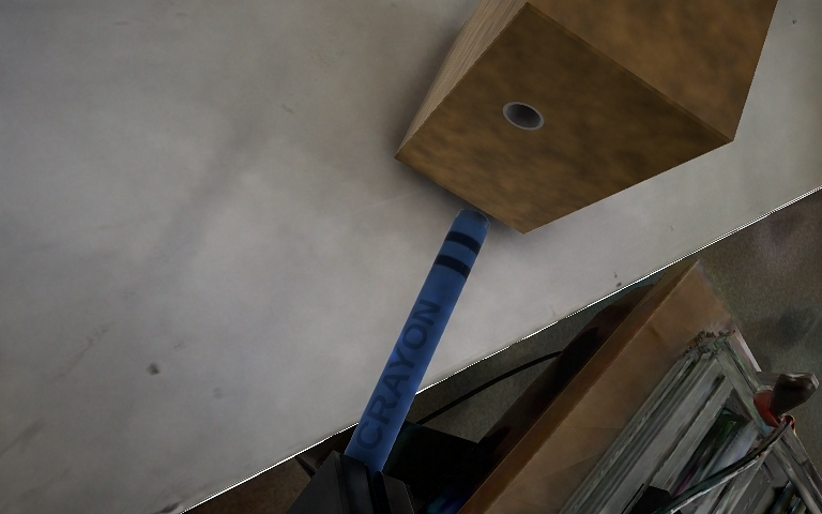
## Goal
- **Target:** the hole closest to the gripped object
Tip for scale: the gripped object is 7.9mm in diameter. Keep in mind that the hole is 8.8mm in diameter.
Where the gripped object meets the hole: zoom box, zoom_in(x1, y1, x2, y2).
zoom_in(300, 20, 650, 370)
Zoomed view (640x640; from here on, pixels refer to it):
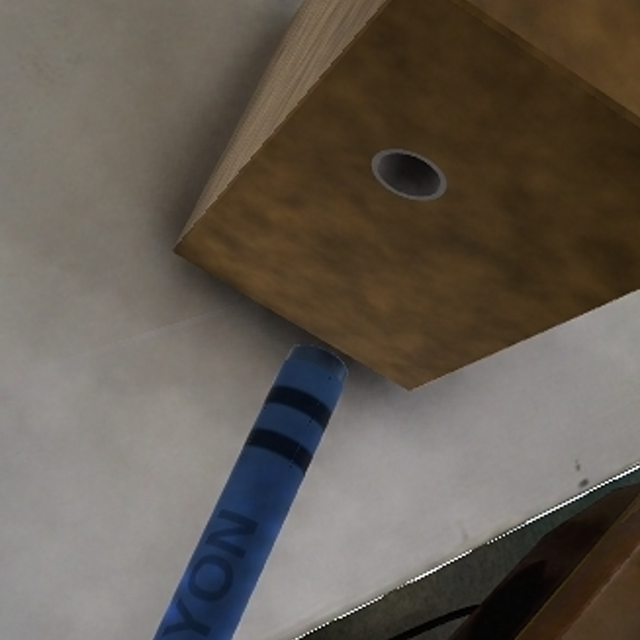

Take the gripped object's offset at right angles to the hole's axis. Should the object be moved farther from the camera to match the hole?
Yes

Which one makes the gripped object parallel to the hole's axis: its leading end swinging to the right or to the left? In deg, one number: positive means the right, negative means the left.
0

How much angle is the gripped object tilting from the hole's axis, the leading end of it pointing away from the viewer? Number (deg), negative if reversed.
0

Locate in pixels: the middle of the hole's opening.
(408, 175)

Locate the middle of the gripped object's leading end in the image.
(320, 358)

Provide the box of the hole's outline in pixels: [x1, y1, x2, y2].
[377, 153, 440, 196]

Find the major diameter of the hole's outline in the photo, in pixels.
66

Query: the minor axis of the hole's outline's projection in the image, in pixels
38

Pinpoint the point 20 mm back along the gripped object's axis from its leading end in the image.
(253, 505)

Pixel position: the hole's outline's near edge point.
(416, 157)

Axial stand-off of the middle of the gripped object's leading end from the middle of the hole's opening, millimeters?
31.5 mm

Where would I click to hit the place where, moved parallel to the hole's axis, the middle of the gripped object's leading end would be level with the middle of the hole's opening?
(413, 152)
